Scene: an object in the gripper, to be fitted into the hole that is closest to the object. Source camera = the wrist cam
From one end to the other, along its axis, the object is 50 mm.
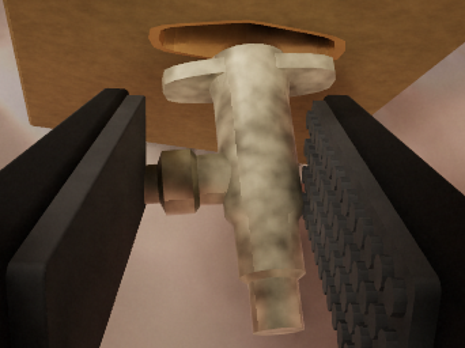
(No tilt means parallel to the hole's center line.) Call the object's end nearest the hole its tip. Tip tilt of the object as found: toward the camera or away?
As found, the tip is tilted 5° away from the camera.
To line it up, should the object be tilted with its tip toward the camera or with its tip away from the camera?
Tilt it 5° with its tip toward the camera.
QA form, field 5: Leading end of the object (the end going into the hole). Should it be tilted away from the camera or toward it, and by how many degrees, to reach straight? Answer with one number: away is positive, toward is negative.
-5°
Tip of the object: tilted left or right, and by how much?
Left by 9°
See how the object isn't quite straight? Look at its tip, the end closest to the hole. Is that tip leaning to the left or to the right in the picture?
Left
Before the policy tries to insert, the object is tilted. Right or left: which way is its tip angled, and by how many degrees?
Left, 9 degrees
